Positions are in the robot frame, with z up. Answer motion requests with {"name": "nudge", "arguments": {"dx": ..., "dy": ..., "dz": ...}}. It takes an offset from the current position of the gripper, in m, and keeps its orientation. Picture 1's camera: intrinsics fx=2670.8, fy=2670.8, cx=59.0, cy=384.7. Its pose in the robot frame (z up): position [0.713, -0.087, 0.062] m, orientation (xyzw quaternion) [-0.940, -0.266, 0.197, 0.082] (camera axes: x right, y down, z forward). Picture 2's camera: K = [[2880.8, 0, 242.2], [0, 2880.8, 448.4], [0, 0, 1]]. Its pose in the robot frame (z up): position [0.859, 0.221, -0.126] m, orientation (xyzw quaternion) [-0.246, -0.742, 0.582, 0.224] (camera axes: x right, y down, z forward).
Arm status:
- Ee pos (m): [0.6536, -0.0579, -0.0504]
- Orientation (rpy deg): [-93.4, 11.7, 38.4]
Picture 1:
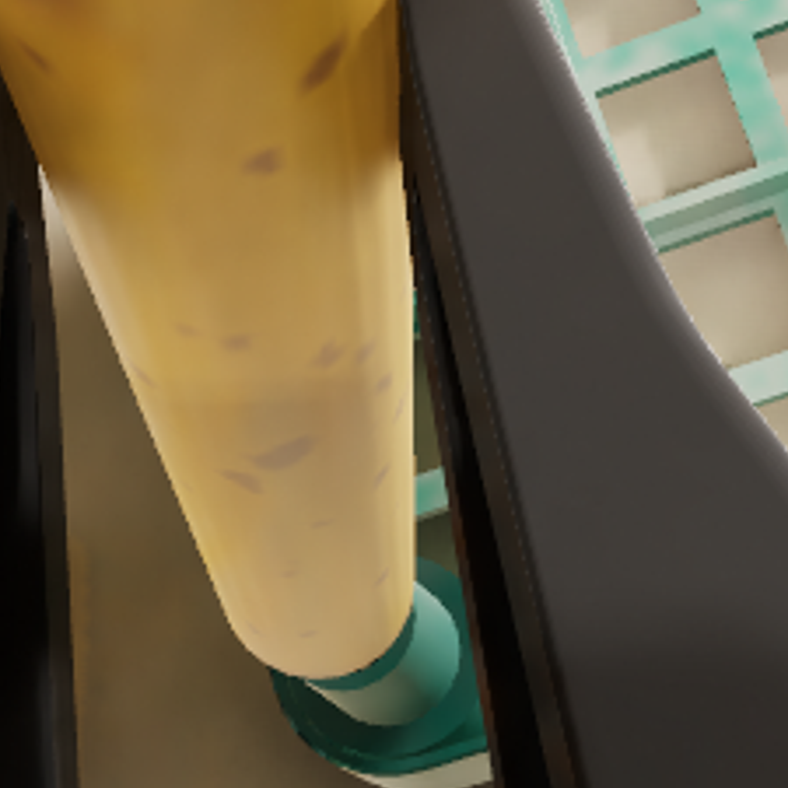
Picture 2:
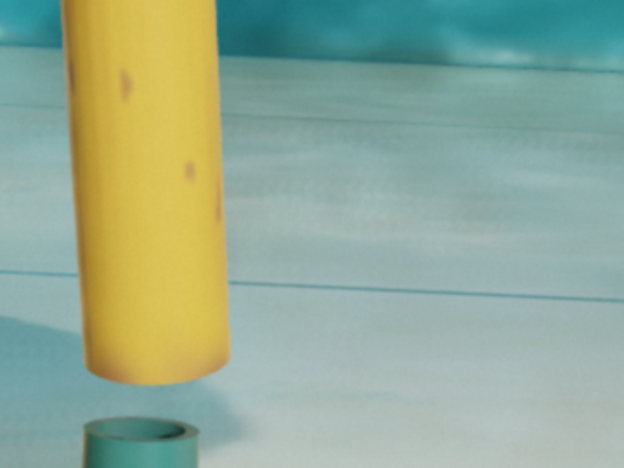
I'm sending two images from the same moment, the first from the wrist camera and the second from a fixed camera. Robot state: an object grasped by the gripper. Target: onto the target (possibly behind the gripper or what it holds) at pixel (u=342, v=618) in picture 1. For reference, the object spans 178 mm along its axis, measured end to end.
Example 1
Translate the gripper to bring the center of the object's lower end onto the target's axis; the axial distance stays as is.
{"name": "nudge", "arguments": {"dx": 0.0012, "dy": -0.0014, "dz": 0.0000}}
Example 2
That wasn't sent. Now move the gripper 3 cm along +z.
{"name": "nudge", "arguments": {"dx": 0.0000, "dy": 0.0000, "dz": 0.0300}}
